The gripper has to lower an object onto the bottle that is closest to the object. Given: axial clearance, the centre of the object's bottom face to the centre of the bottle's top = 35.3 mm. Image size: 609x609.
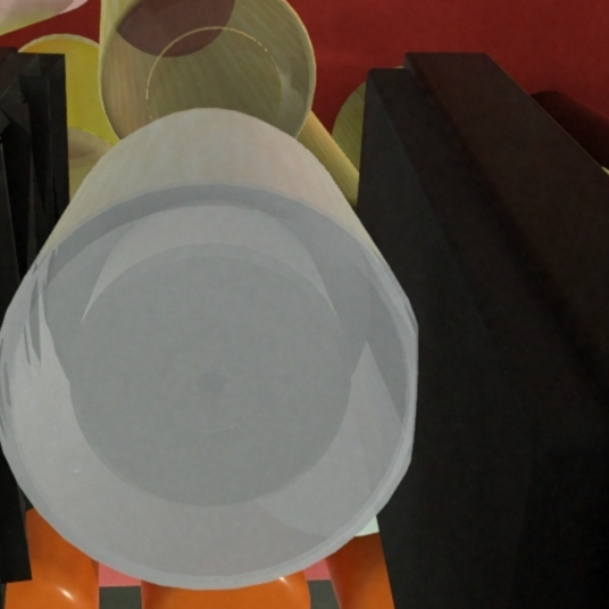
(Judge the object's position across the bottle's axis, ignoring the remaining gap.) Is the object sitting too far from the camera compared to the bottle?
Yes

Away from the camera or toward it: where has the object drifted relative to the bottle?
Away from it

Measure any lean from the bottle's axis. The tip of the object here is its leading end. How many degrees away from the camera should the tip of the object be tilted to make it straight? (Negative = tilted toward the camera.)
-10°

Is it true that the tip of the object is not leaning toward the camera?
Yes

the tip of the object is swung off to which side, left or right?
right

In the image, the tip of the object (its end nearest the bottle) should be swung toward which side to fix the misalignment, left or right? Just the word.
left
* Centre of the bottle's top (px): [215, 96]
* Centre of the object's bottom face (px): [208, 224]
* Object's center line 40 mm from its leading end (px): [210, 368]
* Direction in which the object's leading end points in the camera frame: [-0.03, -0.19, 0.98]
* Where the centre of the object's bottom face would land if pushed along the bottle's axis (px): [181, 126]
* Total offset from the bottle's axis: 6.0 mm
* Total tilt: 11 deg
